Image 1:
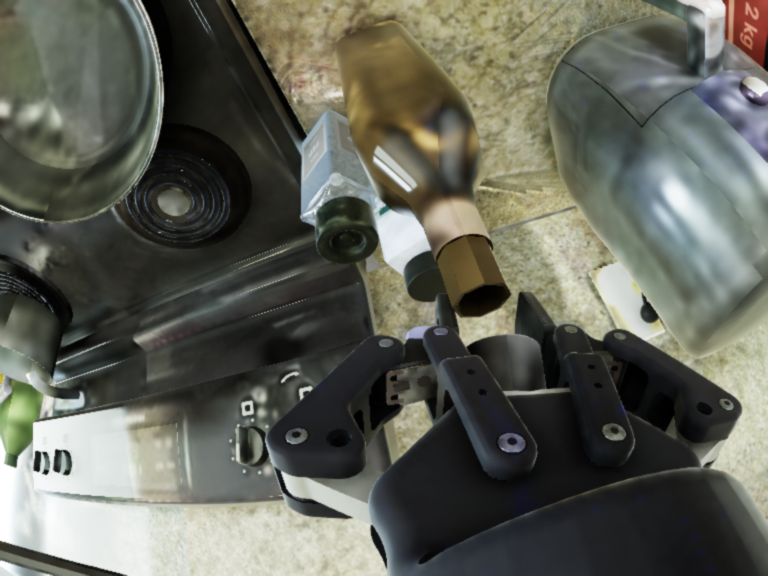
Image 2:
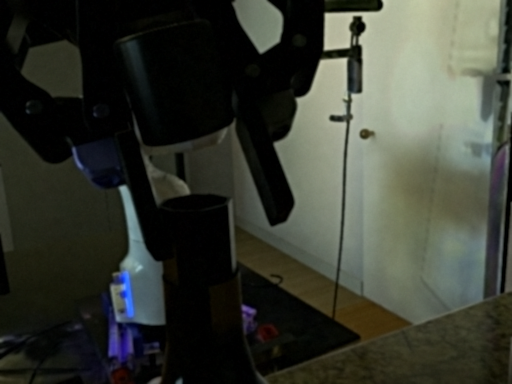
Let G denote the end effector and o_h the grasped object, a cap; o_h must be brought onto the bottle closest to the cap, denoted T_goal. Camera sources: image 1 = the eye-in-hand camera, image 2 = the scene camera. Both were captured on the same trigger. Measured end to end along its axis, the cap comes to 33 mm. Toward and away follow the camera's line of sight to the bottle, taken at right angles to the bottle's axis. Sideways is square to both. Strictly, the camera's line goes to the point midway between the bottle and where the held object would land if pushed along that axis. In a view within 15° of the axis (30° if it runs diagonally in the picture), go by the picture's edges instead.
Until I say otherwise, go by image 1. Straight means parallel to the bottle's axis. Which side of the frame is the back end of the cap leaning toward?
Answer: Left
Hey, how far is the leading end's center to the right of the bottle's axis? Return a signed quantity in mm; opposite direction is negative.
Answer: 0
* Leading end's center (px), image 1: (500, 350)
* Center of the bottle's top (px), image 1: (482, 301)
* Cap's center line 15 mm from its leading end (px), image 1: (503, 388)
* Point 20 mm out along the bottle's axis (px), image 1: (497, 343)
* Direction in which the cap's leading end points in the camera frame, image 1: [0.04, -0.83, 0.56]
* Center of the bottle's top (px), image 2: (195, 201)
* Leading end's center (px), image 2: (190, 133)
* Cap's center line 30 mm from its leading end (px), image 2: (163, 40)
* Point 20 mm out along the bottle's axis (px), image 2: (190, 142)
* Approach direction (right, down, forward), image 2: [0.05, 0.97, 0.22]
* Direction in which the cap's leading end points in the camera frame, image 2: [0.23, 0.93, 0.30]
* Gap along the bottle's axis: 23 mm
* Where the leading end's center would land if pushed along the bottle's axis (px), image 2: (195, 201)
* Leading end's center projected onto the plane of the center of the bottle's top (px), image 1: (482, 301)
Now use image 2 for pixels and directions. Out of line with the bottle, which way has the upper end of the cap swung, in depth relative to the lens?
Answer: Toward the lens
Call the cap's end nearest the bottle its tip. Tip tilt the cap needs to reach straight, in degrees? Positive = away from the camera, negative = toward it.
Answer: -3°
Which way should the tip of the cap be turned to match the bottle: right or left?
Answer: Left
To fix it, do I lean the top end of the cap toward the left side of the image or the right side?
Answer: Right side
